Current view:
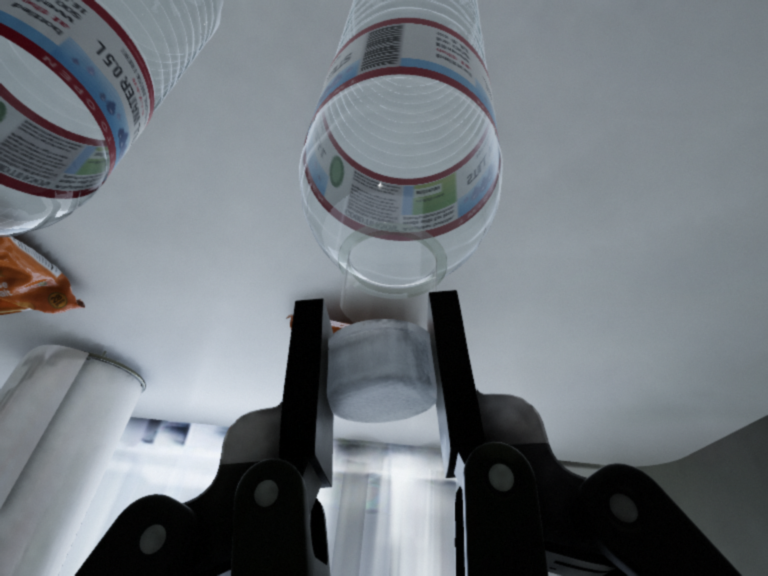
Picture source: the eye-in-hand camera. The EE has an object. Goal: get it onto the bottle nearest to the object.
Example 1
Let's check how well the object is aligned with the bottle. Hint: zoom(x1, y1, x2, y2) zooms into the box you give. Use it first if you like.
zoom(220, 170, 520, 470)
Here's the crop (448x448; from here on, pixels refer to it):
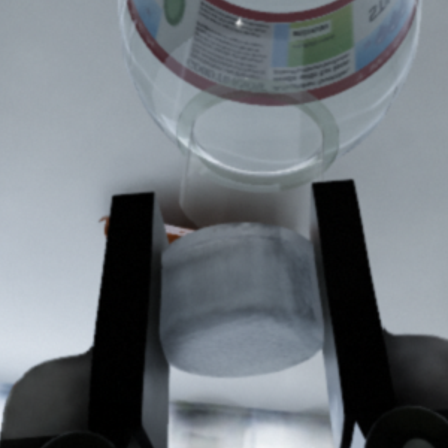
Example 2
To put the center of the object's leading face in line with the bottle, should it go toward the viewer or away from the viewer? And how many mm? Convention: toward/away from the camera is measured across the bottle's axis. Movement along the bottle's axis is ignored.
Toward, 9 mm
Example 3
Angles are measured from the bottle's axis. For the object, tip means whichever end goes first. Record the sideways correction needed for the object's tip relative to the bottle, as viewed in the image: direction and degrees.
Right, 8.5°
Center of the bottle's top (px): (256, 144)
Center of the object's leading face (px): (237, 268)
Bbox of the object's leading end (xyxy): [154, 222, 319, 307]
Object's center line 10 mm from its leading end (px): (241, 322)
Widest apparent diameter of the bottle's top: 163 px
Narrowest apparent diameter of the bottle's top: 108 px
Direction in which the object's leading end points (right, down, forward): [-0.07, -0.78, 0.62]
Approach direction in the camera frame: [0.08, -0.78, 0.62]
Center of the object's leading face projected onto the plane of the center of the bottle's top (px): (246, 175)
